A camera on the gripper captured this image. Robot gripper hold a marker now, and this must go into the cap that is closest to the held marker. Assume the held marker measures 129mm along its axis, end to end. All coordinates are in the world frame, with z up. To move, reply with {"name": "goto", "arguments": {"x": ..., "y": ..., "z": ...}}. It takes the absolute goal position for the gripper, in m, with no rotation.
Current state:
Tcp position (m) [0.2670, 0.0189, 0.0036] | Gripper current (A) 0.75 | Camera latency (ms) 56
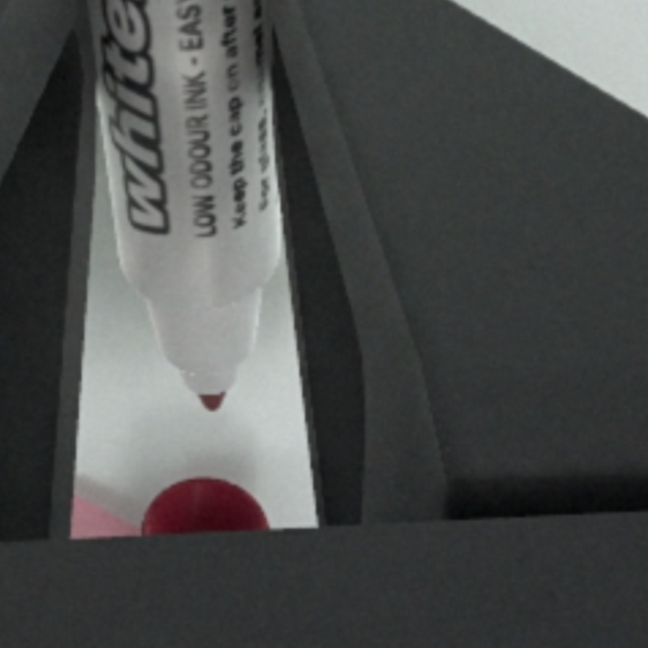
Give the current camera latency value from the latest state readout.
56 ms
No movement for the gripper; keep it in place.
{"name": "goto", "arguments": {"x": 0.2670, "y": 0.0189, "z": 0.0036}}
